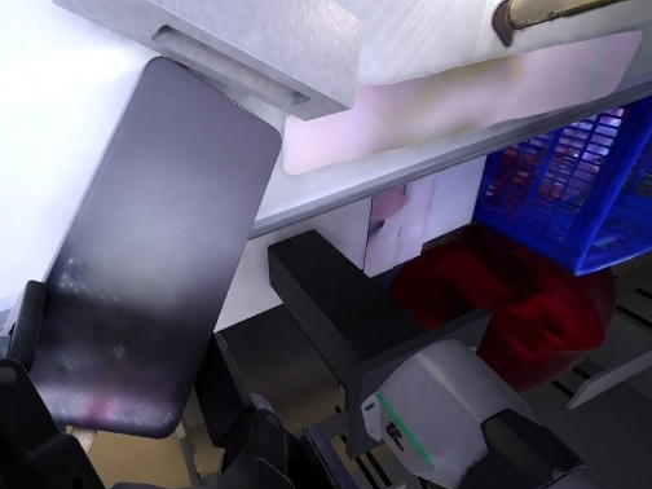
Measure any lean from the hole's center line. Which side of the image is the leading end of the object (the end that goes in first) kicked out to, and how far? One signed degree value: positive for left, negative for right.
-11°
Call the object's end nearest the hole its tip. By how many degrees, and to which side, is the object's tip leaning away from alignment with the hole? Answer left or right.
11 degrees, right
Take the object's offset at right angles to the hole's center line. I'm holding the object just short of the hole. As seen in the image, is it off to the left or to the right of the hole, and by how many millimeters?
To the left, 5.2 mm
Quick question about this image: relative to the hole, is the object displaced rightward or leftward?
It's displaced leftward.
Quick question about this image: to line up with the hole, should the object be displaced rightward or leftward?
It should be displaced rightward.
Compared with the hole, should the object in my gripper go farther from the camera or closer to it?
It should go closer to the camera.
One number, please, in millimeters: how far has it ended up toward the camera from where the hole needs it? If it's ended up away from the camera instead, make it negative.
-14.1 mm
